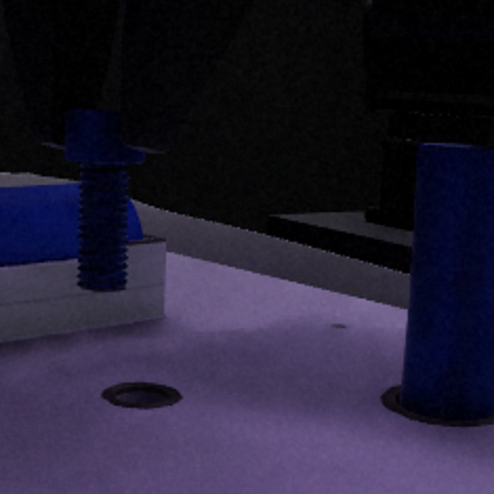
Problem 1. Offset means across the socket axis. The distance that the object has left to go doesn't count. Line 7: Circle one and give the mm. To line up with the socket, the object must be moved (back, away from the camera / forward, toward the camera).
Forward, toward the camera, 7.0 mm
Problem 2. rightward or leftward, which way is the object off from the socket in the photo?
leftward
